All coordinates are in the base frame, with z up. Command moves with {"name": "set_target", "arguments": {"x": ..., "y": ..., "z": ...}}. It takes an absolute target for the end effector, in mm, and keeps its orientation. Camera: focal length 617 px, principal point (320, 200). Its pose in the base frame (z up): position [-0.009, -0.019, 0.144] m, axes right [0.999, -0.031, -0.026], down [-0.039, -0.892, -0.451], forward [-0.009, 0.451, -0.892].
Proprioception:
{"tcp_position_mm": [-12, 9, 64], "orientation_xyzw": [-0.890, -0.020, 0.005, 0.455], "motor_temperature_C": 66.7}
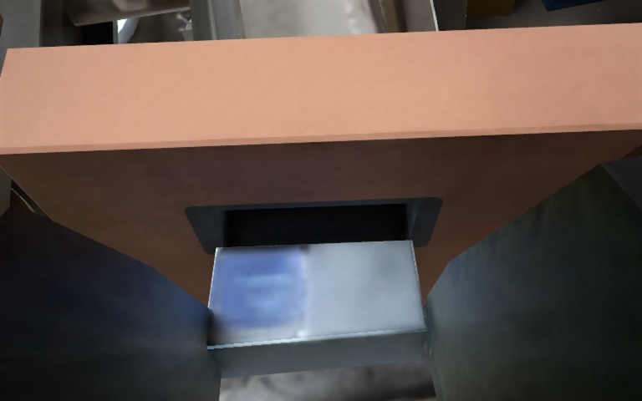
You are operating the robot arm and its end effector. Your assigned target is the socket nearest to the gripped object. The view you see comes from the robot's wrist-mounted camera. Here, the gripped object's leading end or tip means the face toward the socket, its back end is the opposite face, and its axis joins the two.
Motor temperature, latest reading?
66.7 C
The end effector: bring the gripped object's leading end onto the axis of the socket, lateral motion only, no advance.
{"name": "set_target", "arguments": {"x": -12, "y": 9, "z": 64}}
